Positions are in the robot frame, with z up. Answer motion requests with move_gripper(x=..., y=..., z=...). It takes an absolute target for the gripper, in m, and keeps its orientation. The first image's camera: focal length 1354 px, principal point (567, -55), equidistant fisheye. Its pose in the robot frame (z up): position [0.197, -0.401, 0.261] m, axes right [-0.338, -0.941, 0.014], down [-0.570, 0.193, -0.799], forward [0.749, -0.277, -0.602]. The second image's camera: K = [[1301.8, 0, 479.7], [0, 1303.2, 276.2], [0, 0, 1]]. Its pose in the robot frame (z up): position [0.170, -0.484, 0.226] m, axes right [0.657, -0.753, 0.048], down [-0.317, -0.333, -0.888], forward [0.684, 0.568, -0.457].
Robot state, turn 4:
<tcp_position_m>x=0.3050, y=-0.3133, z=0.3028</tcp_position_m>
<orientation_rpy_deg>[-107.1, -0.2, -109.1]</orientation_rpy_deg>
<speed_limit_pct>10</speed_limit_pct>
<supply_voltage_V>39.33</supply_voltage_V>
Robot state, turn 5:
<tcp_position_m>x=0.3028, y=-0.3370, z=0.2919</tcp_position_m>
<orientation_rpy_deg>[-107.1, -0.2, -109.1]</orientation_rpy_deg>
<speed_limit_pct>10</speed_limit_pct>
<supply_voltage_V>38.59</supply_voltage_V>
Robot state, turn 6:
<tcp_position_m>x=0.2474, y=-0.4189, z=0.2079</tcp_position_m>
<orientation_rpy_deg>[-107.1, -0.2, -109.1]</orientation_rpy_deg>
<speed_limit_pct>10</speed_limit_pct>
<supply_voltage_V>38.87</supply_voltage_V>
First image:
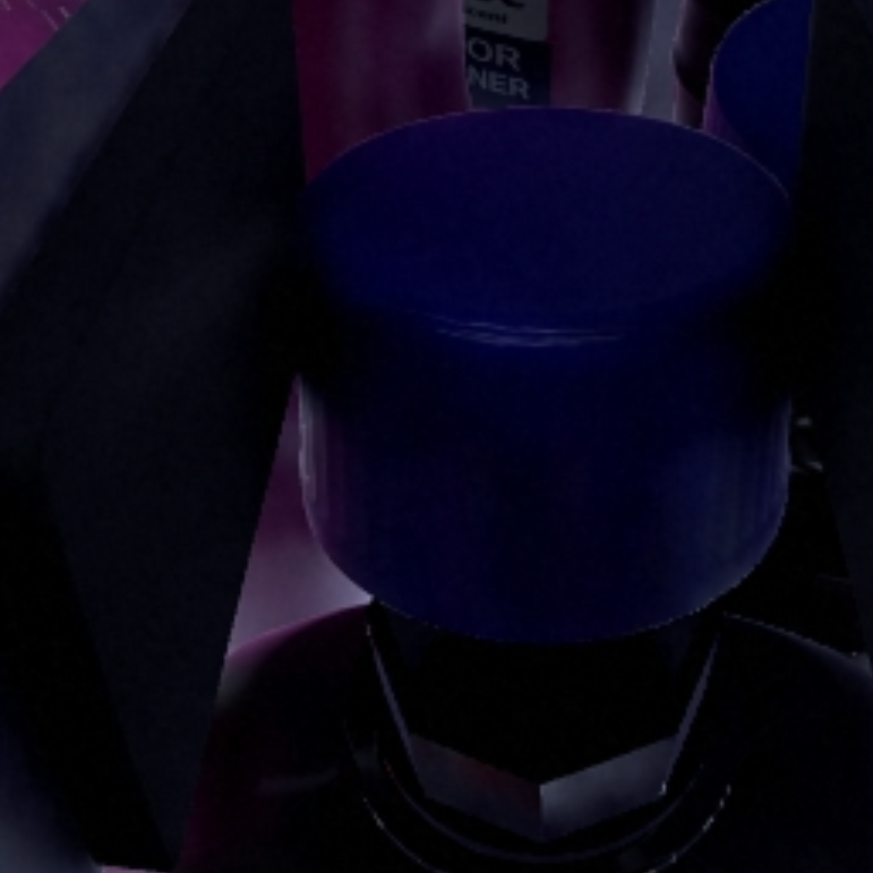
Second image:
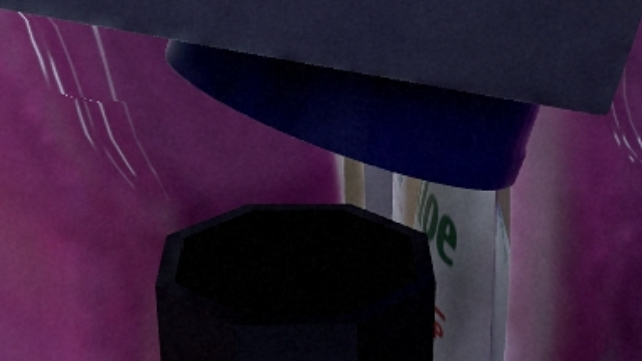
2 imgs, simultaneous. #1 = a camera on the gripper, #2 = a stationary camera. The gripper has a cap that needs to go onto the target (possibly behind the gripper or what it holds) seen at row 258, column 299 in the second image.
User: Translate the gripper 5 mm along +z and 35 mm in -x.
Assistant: move_gripper(x=0.2124, y=-0.4189, z=0.2129)

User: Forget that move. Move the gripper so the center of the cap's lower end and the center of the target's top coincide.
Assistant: move_gripper(x=0.2438, y=-0.4176, z=0.1964)

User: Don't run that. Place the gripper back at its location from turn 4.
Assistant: move_gripper(x=0.3050, y=-0.3133, z=0.3028)
